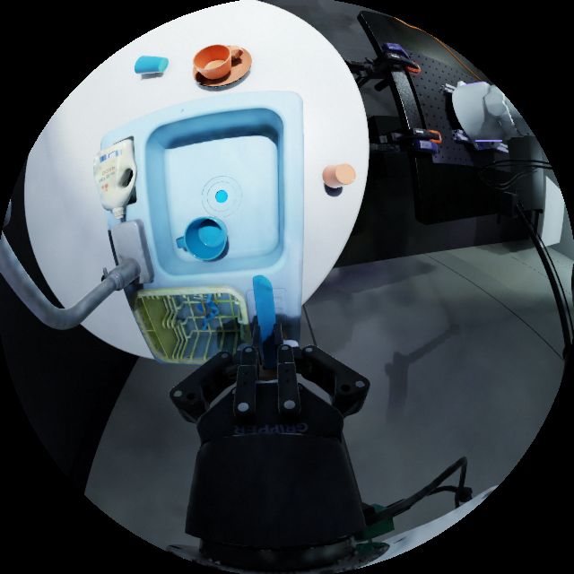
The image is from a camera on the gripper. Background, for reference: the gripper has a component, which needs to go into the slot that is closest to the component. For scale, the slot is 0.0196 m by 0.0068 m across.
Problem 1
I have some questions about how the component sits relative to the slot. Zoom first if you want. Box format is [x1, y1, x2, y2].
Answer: [230, 300, 330, 400]
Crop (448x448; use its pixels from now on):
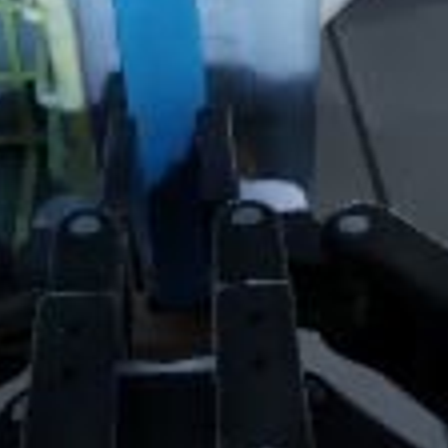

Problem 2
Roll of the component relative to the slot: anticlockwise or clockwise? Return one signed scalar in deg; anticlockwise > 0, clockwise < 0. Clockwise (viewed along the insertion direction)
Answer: +19

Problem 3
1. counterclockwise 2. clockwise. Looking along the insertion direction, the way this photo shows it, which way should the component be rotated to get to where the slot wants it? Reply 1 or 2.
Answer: 2

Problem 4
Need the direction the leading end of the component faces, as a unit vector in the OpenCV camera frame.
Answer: [0.06, 0.95, 0.30]

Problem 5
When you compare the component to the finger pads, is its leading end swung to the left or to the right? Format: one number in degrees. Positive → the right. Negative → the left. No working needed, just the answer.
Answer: +1

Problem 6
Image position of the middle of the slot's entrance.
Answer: (186, 301)

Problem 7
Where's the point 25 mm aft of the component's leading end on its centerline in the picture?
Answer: (176, 225)

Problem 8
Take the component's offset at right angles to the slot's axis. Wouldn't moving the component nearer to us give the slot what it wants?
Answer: No

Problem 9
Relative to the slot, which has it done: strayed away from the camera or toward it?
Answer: toward

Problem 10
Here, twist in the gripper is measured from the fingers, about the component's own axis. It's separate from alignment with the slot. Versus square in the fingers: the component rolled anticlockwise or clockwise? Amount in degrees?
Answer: 19° anticlockwise

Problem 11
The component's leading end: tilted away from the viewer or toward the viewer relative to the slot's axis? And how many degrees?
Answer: 9° toward

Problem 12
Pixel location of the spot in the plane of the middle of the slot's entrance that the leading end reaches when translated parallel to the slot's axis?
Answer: (188, 312)

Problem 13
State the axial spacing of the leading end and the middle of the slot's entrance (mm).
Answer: 2.8

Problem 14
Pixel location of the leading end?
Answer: (187, 305)

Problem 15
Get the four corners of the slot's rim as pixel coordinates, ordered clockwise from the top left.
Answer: (147, 293), (224, 287), (225, 308), (147, 313)
